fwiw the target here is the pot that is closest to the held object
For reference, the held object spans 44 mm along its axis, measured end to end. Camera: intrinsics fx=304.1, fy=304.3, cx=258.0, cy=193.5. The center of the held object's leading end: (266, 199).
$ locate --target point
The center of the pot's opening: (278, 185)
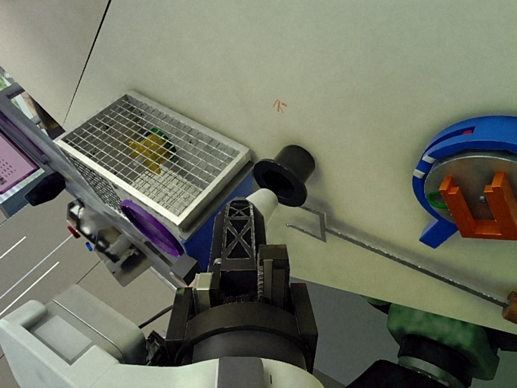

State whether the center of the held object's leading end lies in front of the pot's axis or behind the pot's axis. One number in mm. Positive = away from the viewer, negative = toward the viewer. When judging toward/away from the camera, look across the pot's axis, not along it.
+2.5
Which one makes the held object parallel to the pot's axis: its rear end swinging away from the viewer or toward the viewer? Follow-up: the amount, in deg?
away, 21 degrees
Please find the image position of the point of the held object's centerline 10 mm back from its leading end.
(261, 206)
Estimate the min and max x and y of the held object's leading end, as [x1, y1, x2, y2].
[255, 188, 278, 211]
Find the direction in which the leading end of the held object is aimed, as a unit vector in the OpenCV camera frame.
[0.47, -0.47, 0.75]
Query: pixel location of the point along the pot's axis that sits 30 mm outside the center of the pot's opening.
(257, 211)
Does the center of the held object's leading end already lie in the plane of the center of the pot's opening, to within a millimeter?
no
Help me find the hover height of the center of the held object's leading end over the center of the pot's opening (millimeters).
15.4 mm
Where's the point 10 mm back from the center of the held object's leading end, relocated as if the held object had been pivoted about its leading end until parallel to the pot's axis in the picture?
(259, 208)
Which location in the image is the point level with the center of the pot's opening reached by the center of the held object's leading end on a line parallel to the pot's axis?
(277, 186)
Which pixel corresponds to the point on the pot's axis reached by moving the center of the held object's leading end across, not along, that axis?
(267, 198)
